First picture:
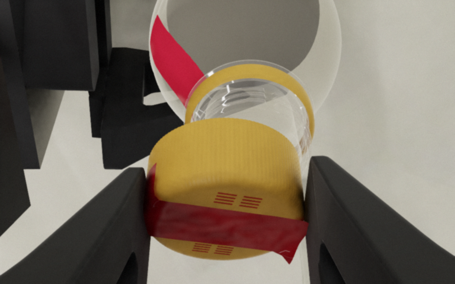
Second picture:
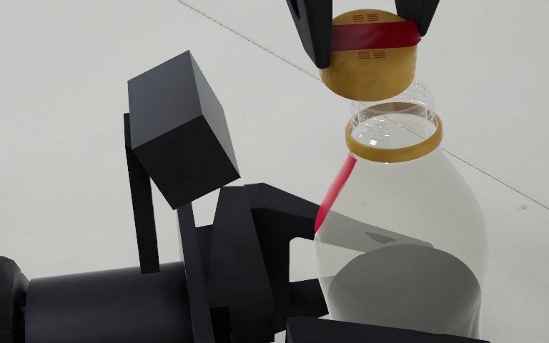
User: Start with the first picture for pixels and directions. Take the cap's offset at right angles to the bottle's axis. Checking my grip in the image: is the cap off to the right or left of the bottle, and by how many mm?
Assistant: Left, 5.7 mm
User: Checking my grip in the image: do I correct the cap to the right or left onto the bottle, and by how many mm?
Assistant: Right, 5.7 mm
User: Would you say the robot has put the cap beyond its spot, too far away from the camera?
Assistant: No
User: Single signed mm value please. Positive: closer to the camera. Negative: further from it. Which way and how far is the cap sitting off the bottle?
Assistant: 4.3
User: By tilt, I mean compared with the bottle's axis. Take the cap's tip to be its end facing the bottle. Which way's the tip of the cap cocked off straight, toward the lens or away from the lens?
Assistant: Toward
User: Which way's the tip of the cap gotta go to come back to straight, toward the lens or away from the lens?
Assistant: Away
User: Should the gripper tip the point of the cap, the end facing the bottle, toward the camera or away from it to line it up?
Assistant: Away from it
